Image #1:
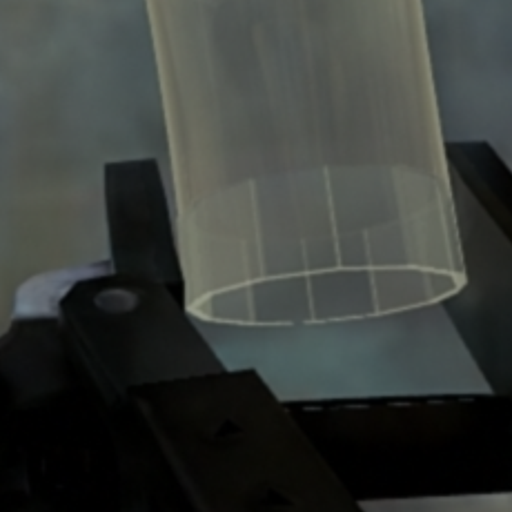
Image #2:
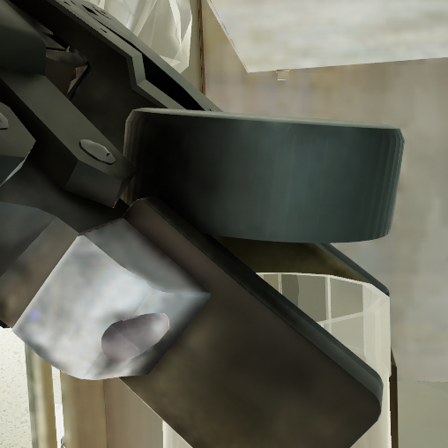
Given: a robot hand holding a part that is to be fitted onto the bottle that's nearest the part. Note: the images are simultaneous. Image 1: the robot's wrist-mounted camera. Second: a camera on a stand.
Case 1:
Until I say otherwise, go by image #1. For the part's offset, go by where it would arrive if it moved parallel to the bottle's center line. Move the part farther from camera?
Yes
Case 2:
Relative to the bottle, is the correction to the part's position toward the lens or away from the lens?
Away from the lens
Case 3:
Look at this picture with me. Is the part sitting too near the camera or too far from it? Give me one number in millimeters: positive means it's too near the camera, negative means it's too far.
+2.4 mm
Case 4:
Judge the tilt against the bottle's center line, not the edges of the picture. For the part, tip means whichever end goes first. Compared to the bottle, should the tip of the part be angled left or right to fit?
Left.
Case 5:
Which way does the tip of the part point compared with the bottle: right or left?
Right
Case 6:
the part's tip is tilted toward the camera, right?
yes
